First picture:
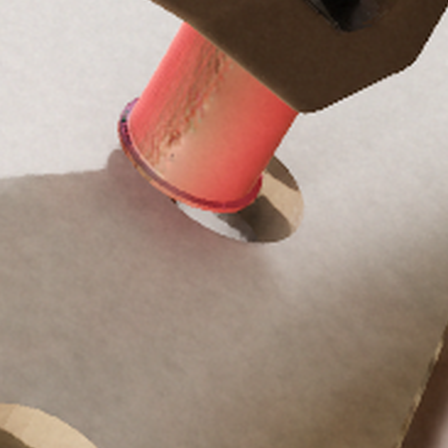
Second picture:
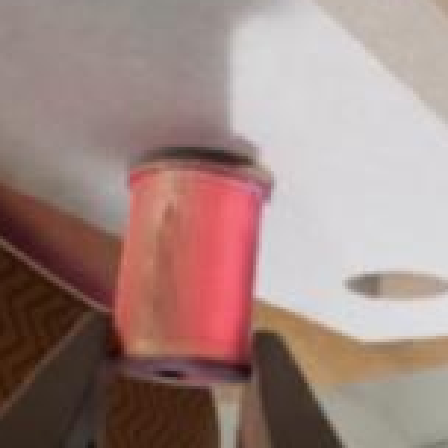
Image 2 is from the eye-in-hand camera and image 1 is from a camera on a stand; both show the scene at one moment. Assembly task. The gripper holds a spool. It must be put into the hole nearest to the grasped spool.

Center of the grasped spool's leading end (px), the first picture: (188,158)
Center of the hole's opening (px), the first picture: (227,179)
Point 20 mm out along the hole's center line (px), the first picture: (301,51)
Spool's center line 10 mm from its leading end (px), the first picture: (225,93)
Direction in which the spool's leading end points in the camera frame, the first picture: [-0.41, 0.73, 0.55]
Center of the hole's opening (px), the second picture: (200,176)
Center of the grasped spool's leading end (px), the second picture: (199,183)
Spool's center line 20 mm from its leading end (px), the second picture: (180,342)
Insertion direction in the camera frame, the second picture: [0.11, -0.89, 0.43]
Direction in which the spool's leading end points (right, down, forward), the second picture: [0.12, -0.90, 0.42]
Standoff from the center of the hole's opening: 3.9 mm
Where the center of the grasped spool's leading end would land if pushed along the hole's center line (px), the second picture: (203,155)
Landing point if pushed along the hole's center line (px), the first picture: (174,182)

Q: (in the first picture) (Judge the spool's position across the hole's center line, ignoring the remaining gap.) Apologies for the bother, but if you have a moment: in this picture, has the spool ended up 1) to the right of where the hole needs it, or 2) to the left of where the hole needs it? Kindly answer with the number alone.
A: 2

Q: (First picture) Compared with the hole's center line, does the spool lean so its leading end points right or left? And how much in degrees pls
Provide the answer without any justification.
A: Left, 1°

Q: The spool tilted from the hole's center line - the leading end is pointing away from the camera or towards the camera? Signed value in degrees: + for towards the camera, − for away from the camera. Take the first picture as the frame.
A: 0

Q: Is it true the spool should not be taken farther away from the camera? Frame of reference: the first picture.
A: No

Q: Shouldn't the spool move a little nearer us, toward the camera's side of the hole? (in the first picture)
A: No
